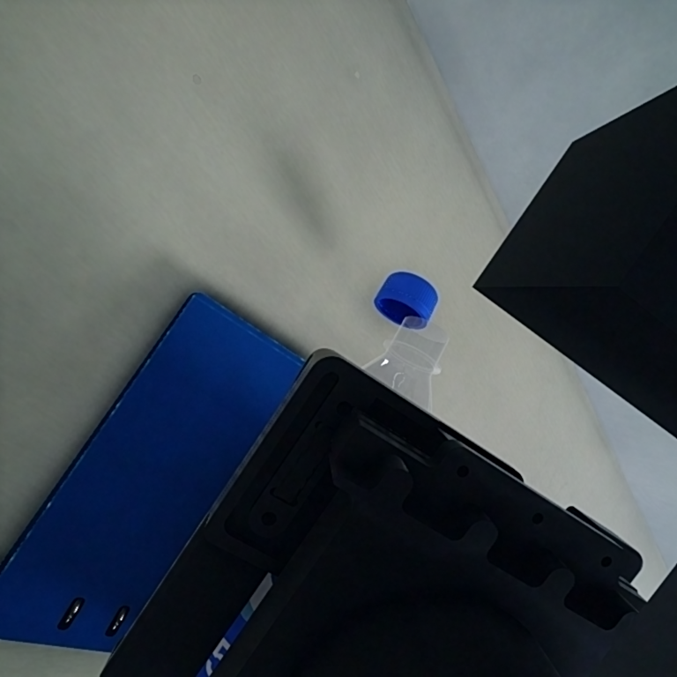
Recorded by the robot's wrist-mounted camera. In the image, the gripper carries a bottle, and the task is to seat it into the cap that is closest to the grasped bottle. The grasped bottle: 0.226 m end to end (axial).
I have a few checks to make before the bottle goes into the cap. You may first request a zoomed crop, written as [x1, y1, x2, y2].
[320, 250, 510, 440]
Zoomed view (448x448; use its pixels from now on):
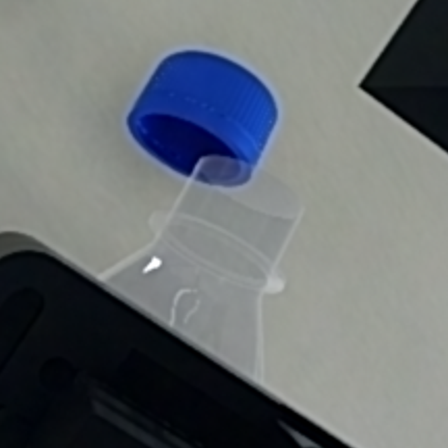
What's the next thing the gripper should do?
Swing the bottle's tail end 3° to the near side, pivoting on its leading end. Move the bottle 16.4 mm left and 3.6 mm to the far side. Then push it straight in.
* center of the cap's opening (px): [187, 148]
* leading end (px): [250, 187]
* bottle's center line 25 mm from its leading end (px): [198, 284]
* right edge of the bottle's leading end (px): [302, 214]
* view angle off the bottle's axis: 70°
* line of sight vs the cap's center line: 66°
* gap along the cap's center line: 3.4 mm
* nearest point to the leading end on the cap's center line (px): [181, 160]
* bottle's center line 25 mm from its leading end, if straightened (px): [201, 284]
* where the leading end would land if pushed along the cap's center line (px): [256, 174]
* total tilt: 3°
